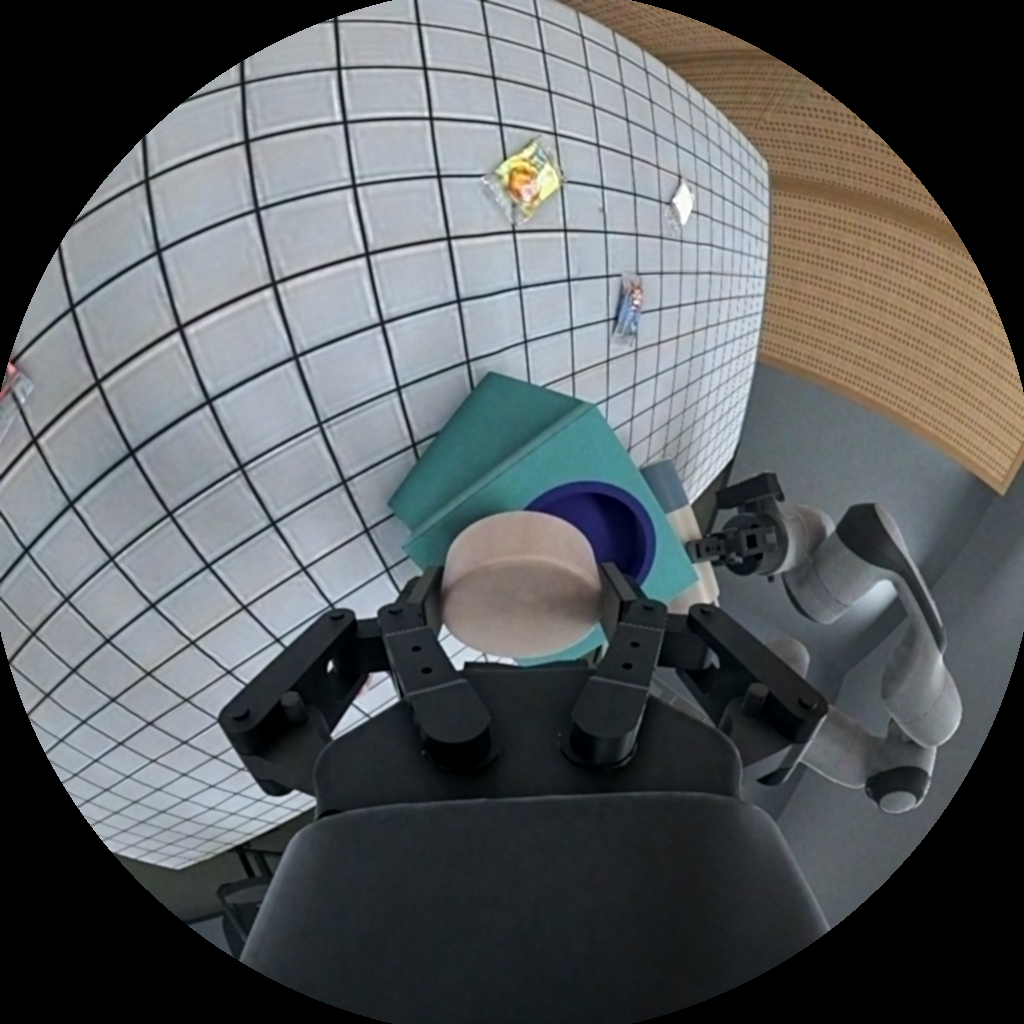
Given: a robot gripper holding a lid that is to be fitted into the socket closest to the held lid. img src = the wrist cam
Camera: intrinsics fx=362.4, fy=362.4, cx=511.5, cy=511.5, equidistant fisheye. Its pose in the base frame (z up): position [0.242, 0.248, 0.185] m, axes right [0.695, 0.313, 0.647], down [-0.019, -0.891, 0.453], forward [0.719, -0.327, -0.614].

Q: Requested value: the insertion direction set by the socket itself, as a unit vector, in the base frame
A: [0.67, 0.00, -0.74]
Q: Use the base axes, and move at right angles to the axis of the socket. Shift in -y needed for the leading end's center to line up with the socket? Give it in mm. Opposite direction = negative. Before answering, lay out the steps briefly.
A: Move right ≈ 29.4 mm, along [0.62, 0.55, 0.56]
Move away from the camera ≈ 12.9 mm, along [0.40, -0.84, 0.37]
y: 29.4 × 0.55 + 12.9 × -0.84 = 5.3 mm
Answer: -5.3
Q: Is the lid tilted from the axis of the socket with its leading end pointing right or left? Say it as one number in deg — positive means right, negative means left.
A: 4
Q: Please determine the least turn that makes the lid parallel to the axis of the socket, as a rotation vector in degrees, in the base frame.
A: [-11, -5, -10]
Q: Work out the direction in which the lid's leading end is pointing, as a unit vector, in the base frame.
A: [0.58, 0.26, -0.77]
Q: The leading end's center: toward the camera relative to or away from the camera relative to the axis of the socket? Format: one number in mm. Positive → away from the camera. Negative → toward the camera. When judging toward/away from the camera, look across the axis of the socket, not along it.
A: -12.9
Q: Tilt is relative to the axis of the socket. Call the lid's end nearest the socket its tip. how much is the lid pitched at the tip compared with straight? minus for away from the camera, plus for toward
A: +15°
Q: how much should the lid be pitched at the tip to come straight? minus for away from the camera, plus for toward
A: -15°
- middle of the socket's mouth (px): [582, 556]
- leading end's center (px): [520, 570]
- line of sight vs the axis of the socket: 30 deg
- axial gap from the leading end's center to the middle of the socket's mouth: 21.0 mm
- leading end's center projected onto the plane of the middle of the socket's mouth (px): [519, 548]
